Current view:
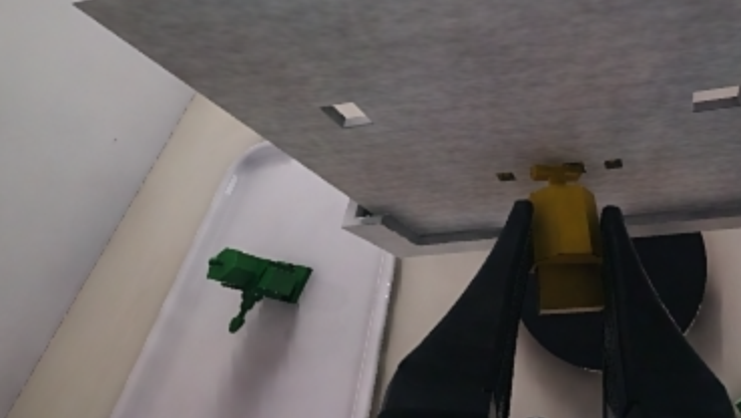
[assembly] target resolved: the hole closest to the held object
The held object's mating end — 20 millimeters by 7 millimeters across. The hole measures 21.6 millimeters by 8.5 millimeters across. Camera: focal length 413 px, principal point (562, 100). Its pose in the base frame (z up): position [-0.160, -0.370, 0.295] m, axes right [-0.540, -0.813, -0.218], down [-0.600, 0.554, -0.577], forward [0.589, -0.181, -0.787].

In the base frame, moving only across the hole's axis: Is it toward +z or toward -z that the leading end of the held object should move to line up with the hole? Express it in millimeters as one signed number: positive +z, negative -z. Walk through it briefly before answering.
Move to the right ≈ 1.0 mm, along [-0.53, -0.82, -0.23]
Move away from the viewer ≈ 5.6 mm, along [0.09, 0.21, -0.97]
z: 1.0 × -0.23 + 5.6 × -0.97 = -5.7 mm
So: -5.7
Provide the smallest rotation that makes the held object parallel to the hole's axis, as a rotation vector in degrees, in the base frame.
[0, 1, -6]
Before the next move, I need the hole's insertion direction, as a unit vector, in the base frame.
[0.84, -0.54, -0.04]
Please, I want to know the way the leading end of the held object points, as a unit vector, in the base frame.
[0.89, -0.45, -0.02]
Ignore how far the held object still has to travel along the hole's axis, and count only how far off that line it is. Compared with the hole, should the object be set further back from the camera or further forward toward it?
Further back
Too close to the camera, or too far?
Too close.
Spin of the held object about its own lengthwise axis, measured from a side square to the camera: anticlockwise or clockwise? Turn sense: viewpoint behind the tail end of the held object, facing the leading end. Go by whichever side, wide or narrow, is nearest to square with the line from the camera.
Clockwise
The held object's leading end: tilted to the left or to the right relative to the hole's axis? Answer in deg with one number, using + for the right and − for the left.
-6
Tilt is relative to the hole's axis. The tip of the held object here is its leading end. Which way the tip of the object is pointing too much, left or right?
It points too much to the left.
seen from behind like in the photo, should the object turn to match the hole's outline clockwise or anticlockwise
anticlockwise
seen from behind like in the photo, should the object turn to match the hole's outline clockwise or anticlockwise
anticlockwise
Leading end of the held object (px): (556, 168)
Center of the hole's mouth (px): (558, 170)
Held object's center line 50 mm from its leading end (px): (571, 301)
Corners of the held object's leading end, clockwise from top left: (533, 163), (581, 165), (577, 173), (530, 172)
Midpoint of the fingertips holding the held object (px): (566, 222)
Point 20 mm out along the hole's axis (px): (558, 216)
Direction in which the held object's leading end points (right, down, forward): [-0.11, -0.77, 0.62]
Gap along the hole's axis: 2.1 mm
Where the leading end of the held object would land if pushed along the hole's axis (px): (556, 164)
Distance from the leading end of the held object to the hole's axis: 5.7 mm
